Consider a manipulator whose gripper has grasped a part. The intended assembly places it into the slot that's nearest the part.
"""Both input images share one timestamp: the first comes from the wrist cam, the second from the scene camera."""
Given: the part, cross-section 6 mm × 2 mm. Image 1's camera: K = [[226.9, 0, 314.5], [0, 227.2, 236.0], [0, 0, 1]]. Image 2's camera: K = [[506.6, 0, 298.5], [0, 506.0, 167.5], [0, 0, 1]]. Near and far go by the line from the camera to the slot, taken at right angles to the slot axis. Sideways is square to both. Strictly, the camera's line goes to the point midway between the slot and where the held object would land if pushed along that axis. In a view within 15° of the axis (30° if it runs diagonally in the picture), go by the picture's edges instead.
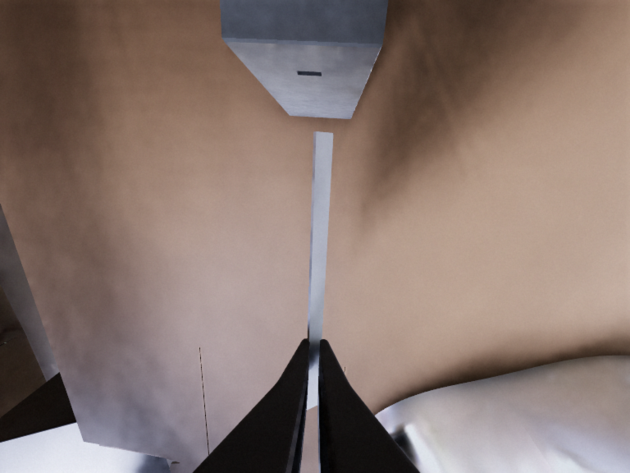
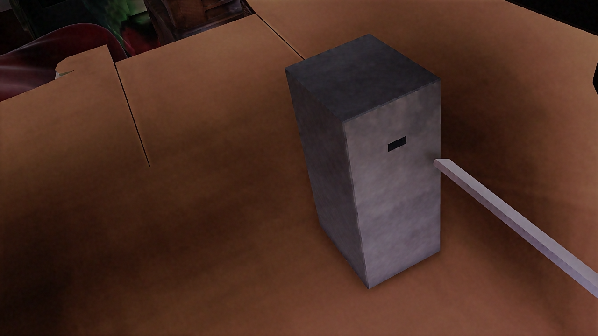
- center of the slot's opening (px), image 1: [309, 73]
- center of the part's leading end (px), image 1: [323, 132]
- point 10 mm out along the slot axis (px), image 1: [307, 111]
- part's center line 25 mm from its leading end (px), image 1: [320, 211]
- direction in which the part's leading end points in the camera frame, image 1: [0.04, -0.95, -0.32]
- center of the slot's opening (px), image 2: [397, 143]
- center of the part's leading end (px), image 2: [440, 161]
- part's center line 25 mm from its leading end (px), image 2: [501, 209]
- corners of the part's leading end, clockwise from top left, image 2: [435, 158], [448, 158], [446, 164], [432, 164]
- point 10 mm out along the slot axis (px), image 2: [415, 159]
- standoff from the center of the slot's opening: 15.6 mm
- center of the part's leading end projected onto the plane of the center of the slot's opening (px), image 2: [410, 136]
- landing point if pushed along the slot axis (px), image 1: [327, 74]
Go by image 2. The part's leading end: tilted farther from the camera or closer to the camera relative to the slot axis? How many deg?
1.6° closer
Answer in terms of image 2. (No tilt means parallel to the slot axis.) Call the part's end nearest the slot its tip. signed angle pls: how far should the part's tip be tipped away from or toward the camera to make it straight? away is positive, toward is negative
+1.6°
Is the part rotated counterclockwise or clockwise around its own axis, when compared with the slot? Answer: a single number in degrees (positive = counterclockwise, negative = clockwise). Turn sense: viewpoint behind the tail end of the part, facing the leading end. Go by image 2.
-29.4
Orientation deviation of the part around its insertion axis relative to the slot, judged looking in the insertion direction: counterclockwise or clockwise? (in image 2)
clockwise
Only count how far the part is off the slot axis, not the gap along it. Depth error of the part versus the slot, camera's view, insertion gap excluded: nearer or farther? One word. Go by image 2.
farther
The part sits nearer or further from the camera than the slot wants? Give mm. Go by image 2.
Further, 2.8 mm.
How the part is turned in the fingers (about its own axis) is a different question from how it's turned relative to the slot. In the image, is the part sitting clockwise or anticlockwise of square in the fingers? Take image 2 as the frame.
clockwise
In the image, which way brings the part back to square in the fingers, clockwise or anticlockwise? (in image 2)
anticlockwise
